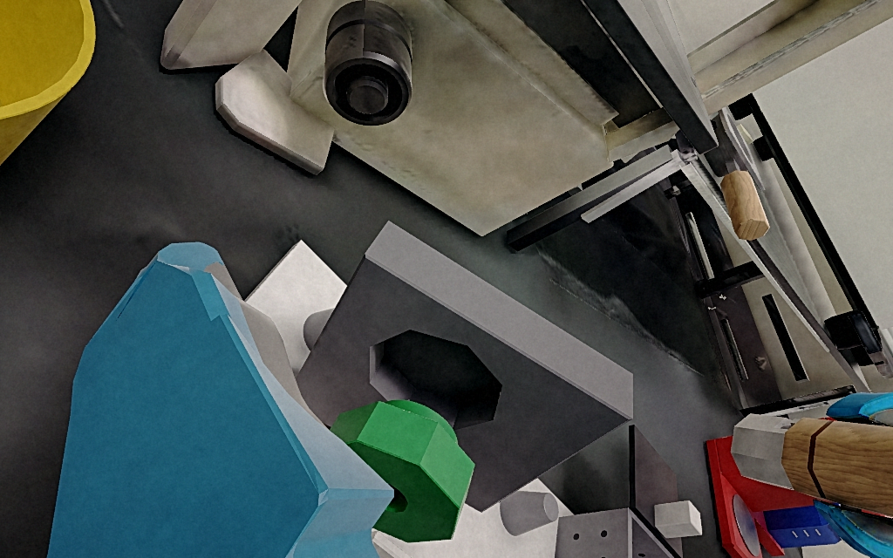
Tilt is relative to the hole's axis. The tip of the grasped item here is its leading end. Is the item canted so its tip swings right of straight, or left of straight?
Right
